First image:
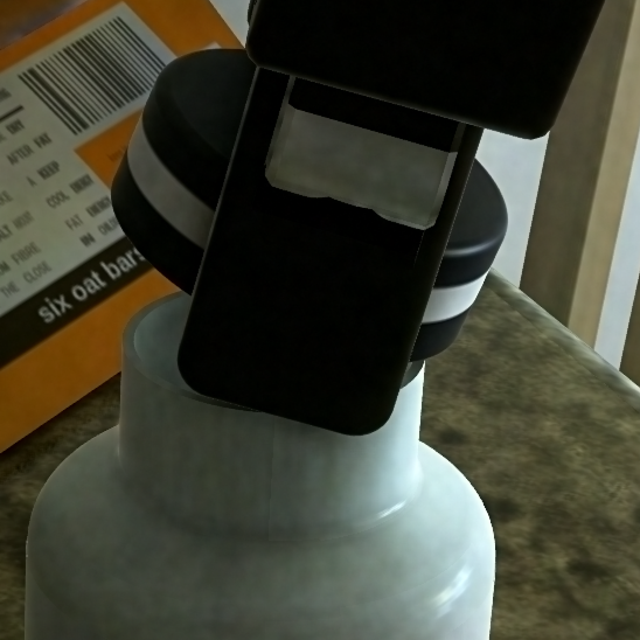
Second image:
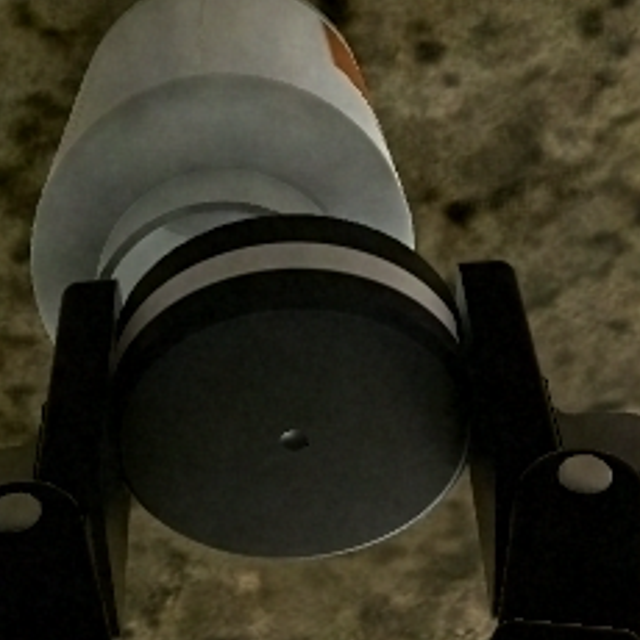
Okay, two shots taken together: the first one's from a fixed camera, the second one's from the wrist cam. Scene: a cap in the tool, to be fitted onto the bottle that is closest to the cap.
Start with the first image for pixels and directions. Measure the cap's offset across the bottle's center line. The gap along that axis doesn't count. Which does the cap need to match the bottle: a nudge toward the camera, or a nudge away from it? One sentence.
It needs a nudge toward the camera.
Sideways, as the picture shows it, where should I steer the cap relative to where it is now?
Further left
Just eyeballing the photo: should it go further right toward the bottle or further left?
It should go further left.
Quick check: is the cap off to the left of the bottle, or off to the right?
It's off to the right.
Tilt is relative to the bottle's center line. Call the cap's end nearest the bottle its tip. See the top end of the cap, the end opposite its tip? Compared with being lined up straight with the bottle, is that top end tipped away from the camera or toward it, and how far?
Toward the camera, 2 degrees.
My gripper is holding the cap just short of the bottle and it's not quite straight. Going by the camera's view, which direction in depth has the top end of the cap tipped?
Toward the camera
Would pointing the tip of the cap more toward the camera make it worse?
No
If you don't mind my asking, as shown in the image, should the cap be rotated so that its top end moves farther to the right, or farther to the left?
Its top end should move 19° farther to the left.
